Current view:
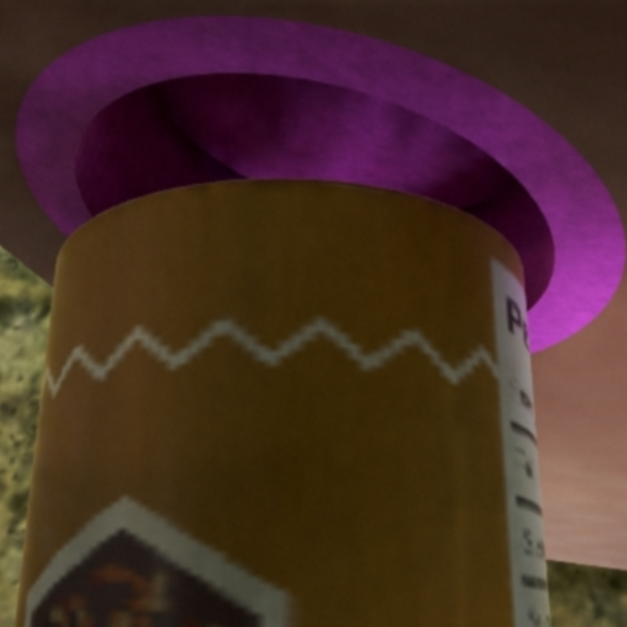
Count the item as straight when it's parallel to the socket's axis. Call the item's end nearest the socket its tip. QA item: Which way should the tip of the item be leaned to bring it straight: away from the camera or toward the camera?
The tip should be leaned 4° away from the camera.

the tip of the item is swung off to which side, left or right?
left

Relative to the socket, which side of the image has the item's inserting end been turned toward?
Left

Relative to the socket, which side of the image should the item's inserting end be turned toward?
Right
